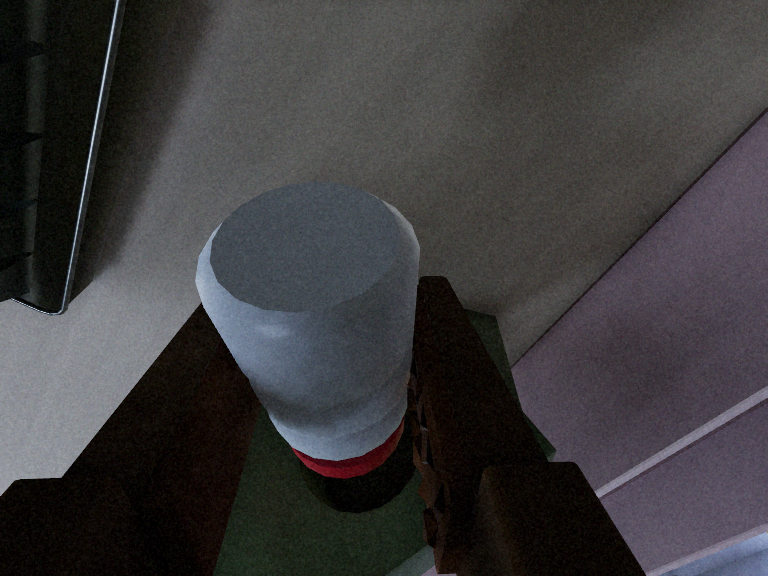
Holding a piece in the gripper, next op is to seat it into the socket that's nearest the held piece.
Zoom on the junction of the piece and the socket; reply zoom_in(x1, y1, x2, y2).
zoom_in(0, 156, 420, 576)
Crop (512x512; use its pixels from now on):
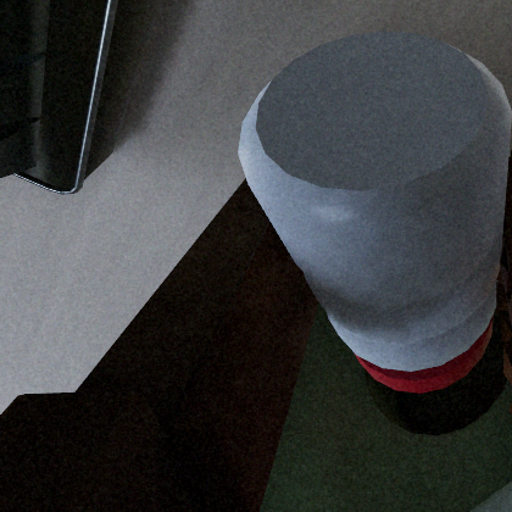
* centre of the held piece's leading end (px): (422, 319)
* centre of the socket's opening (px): (437, 347)
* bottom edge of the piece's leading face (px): (417, 395)
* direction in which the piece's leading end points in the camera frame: [0.02, 0.64, 0.76]
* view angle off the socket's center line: 23°
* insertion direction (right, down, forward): [0.22, 0.61, 0.76]
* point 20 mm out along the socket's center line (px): (393, 295)
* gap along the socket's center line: 4.8 mm
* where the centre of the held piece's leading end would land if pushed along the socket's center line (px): (431, 330)
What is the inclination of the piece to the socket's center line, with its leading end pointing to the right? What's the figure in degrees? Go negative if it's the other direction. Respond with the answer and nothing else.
-12
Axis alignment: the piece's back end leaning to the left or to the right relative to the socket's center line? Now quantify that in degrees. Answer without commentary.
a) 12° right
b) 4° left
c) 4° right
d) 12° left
a
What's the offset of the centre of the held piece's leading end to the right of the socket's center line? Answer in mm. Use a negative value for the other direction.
-1.0
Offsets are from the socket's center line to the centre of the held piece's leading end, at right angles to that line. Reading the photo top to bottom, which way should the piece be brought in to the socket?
Toward the bottom
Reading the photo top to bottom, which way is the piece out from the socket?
Toward the top
